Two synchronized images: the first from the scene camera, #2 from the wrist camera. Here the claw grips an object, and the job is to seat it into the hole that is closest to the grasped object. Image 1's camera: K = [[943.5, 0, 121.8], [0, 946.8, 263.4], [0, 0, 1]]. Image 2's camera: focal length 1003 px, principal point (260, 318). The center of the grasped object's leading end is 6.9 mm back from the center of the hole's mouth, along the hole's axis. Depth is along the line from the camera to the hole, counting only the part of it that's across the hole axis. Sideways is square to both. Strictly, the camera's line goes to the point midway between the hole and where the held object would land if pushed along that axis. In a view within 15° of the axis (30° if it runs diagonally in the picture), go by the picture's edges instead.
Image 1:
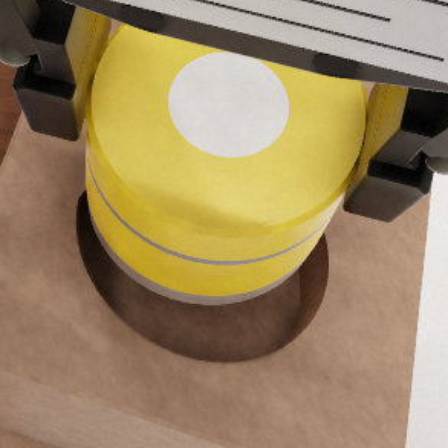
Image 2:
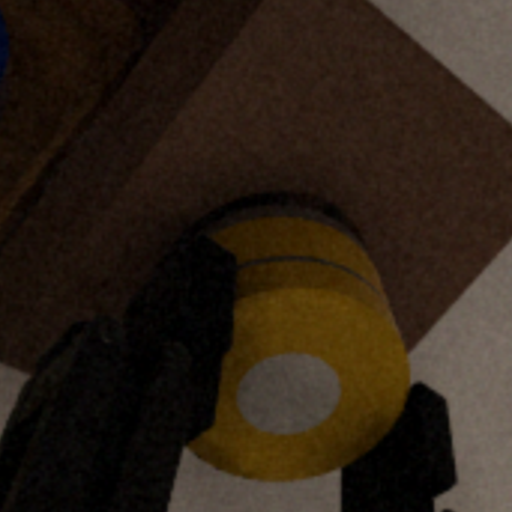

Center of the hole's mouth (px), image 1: (206, 236)
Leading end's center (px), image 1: (205, 193)
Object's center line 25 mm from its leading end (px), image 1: (226, 111)
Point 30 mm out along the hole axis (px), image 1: (280, 135)
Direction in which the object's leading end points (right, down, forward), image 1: [-0.03, 0.37, 0.93]
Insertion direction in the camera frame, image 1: [-0.26, 0.43, 0.86]
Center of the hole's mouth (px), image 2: (260, 297)
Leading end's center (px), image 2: (270, 299)
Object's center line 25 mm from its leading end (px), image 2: (287, 386)
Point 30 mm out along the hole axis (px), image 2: (323, 398)
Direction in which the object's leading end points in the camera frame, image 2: [-0.10, -0.56, 0.82]
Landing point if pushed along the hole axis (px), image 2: (257, 278)
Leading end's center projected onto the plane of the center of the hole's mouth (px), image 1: (191, 214)
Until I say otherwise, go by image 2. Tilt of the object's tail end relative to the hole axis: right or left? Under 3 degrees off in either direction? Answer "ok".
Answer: Left
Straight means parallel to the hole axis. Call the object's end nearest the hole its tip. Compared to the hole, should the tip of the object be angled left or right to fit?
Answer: Left.
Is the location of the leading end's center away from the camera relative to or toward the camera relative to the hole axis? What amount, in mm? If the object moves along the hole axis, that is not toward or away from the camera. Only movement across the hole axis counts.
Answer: Toward, 4 mm
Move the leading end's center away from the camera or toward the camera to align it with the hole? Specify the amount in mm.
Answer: Away, 4 mm
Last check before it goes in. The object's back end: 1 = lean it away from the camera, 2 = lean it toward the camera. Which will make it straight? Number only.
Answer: 1
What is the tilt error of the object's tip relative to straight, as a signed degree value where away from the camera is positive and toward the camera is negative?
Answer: +8°
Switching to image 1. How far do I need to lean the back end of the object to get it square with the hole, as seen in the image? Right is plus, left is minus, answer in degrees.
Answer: 9°
